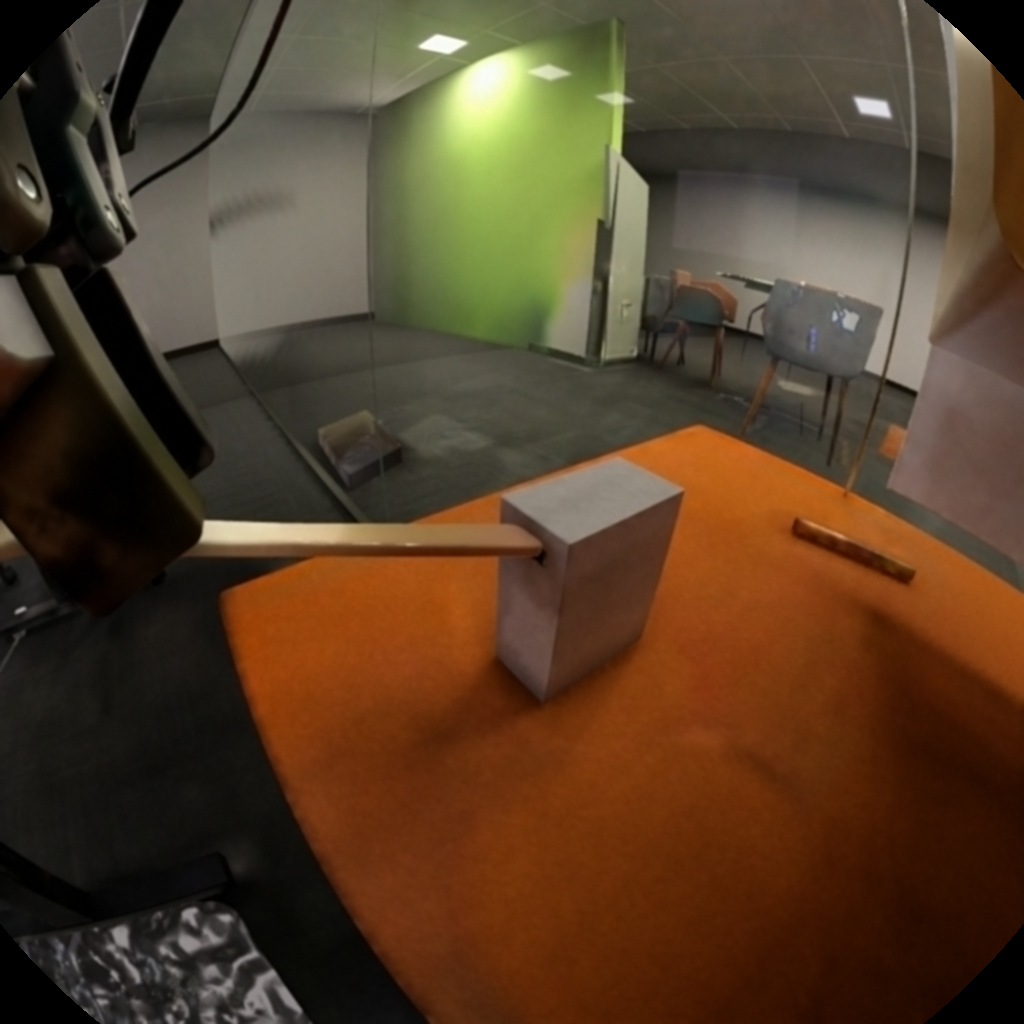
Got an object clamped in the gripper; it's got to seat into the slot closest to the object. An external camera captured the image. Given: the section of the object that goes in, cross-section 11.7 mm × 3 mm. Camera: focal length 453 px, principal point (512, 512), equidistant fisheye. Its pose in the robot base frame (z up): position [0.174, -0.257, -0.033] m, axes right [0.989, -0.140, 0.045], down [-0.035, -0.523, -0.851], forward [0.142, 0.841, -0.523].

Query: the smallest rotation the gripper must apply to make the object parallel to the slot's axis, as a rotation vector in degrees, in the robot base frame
[11, -19, -1]

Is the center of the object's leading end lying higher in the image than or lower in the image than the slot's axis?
Higher

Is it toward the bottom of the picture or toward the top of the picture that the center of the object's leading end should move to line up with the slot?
Down

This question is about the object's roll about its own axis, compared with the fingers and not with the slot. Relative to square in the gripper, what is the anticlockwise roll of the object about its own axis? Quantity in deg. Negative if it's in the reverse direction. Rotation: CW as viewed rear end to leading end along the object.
1

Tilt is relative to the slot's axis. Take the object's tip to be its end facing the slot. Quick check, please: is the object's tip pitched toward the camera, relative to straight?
No

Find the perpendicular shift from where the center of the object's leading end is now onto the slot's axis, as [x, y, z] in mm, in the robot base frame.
[-1.6, 2.8, -4.7]

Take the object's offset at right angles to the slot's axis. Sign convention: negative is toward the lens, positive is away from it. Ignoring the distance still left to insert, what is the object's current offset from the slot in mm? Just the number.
-5.6

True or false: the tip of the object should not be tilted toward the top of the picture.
False

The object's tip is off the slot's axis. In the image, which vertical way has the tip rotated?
Down

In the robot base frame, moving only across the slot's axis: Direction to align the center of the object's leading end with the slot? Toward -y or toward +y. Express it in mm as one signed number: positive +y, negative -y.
2.8

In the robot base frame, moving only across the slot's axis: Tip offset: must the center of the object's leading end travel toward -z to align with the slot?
Yes
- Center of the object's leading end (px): (530, 539)
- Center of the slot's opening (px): (527, 546)
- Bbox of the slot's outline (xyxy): [511, 527, 544, 566]
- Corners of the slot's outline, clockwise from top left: (511, 527), (544, 551), (542, 566), (511, 541)
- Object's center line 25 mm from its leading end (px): (447, 540)
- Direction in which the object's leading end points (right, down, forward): [0.71, 0.04, 0.70]
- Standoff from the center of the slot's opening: 2.0 mm
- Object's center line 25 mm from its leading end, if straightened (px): (441, 576)
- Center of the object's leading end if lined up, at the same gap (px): (520, 548)
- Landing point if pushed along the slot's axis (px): (536, 537)
